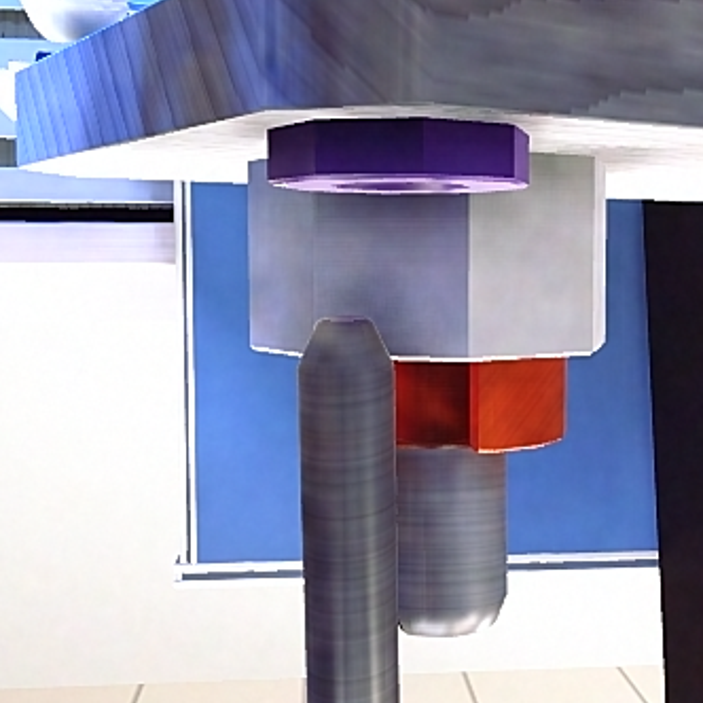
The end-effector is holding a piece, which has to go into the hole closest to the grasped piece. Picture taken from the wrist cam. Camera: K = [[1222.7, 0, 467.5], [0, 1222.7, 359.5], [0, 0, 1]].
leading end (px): [344, 318]
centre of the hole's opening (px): [400, 186]
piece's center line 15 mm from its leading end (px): [349, 519]
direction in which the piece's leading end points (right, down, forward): [0.00, -0.99, -0.17]
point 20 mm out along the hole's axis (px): [401, 454]
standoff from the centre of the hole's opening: 10 mm
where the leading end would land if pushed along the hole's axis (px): [344, 183]
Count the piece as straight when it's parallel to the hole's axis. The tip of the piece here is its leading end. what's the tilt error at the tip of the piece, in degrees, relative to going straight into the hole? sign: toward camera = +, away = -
+5°
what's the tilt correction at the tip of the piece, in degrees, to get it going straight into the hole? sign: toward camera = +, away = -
-5°
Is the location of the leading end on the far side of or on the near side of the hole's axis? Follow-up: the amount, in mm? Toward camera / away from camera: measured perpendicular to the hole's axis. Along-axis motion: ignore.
Unclear from this view: probably between 11 mm to the near side and 0 mm. A closer look or another angle would help.
